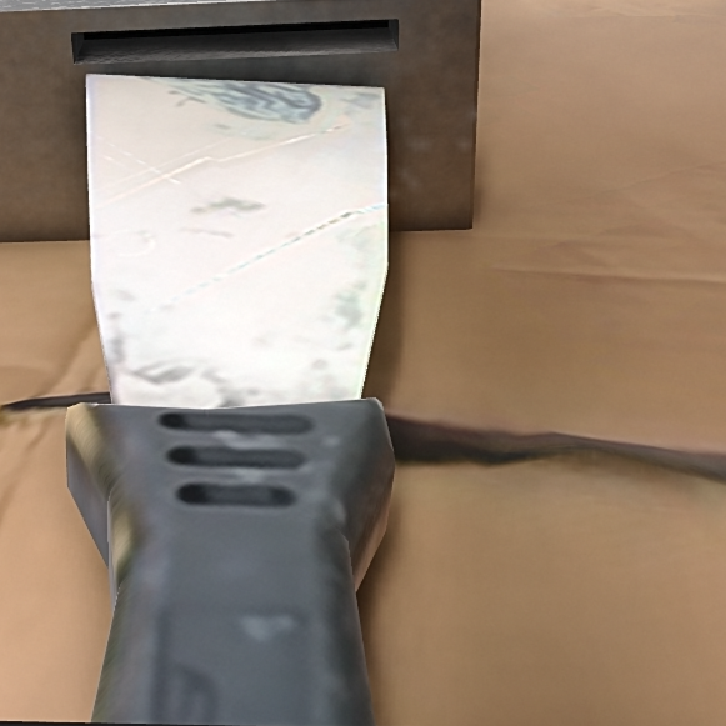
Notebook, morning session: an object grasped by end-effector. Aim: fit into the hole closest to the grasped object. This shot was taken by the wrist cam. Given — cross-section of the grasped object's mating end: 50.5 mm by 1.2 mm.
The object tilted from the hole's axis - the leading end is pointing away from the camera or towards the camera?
towards
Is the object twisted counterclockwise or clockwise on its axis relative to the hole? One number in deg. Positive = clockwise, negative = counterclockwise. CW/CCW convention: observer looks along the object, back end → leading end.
5
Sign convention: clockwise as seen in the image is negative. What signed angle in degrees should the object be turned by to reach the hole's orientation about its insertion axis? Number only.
5
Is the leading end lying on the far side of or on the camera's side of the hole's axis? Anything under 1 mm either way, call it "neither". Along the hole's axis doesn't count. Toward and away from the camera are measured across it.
far side
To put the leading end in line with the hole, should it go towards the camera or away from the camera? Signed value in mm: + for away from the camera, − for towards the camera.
-6.9
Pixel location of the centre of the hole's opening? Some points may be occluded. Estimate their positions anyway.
(235, 42)
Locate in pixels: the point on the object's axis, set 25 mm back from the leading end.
(234, 148)
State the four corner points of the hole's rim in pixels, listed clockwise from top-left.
(70, 32), (398, 18), (398, 51), (73, 65)
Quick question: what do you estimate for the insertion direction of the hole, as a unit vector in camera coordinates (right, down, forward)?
[-0.01, -0.44, 0.90]
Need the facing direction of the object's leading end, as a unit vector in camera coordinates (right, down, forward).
[0.00, -0.54, 0.84]
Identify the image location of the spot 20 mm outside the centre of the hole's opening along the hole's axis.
(234, 76)
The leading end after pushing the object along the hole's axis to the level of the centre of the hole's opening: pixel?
(235, 81)
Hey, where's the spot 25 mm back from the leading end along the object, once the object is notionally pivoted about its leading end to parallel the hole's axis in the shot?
(235, 131)
